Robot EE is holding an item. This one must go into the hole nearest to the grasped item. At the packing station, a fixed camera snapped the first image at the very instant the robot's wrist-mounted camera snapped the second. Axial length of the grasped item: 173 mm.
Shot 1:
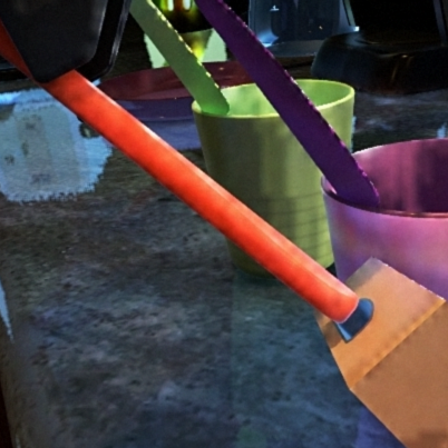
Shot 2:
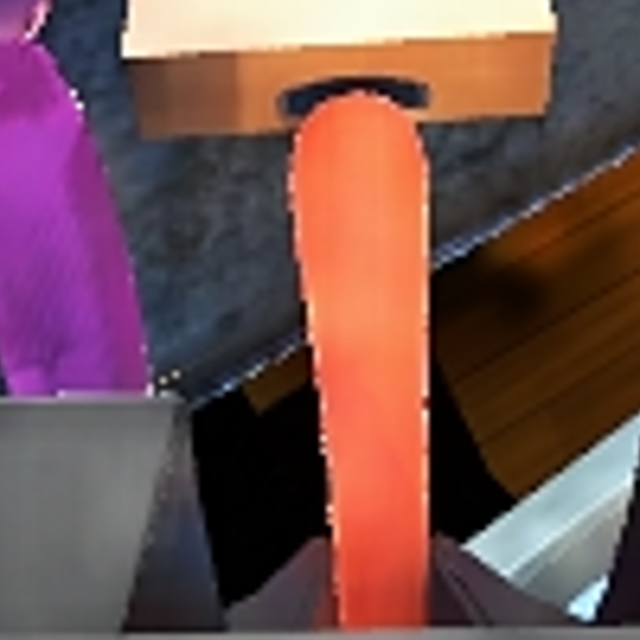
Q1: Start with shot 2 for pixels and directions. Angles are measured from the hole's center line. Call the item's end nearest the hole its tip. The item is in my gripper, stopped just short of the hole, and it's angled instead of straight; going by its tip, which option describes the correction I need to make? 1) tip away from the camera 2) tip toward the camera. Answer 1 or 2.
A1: 1

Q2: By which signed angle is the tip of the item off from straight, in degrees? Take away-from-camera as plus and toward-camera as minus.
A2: -8°

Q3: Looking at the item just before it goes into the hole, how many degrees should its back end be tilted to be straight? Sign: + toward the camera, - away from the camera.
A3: +8°
